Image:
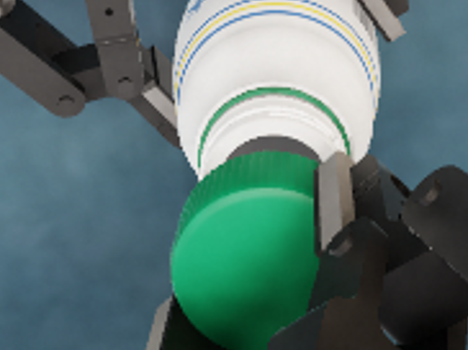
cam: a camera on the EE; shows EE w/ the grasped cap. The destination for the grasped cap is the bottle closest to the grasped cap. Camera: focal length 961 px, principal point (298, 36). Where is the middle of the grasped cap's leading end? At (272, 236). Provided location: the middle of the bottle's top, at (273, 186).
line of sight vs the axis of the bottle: 26°
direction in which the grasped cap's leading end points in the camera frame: [0.03, -0.30, 0.95]
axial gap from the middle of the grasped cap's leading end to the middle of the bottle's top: 11.4 mm
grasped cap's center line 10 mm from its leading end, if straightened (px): (272, 259)
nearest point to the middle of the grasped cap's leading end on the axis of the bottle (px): (273, 209)
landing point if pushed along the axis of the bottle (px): (273, 212)
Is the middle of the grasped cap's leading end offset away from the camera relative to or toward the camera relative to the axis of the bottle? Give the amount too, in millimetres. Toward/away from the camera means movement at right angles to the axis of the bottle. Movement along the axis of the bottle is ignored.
away, 6.5 mm
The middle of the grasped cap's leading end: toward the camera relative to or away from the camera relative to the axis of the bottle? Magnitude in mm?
away, 6.5 mm
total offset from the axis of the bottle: 6.5 mm
